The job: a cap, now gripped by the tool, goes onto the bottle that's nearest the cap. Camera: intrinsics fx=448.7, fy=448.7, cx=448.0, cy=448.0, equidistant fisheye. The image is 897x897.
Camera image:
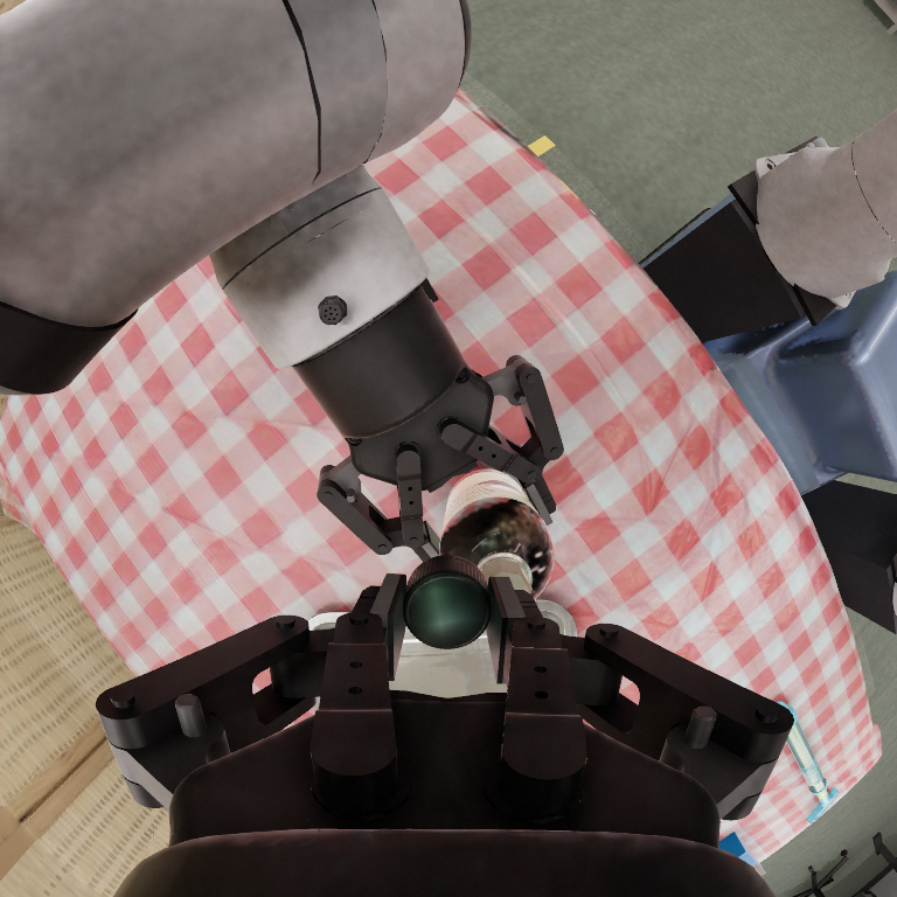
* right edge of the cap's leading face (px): (488, 589)
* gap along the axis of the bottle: 33.1 mm
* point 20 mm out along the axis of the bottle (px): (509, 613)
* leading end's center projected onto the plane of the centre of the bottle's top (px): (449, 562)
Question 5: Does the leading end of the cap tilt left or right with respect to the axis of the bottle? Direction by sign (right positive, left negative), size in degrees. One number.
-1.8
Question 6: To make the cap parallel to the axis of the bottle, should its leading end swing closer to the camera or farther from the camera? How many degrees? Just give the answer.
closer, 0.3°
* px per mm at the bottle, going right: 2.3
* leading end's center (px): (447, 593)
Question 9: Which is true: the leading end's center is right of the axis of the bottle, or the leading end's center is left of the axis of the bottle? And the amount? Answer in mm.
left, 22.9 mm
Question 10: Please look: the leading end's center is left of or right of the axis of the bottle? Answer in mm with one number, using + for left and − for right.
22.9
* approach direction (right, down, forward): [0.03, -0.09, 1.00]
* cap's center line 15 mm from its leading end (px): (447, 610)
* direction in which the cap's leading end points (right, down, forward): [0.00, -0.08, 1.00]
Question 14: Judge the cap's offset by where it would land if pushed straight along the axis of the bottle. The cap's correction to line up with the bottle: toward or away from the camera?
Away
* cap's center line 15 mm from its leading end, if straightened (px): (445, 610)
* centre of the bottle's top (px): (505, 593)
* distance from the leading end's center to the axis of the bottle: 28.5 mm
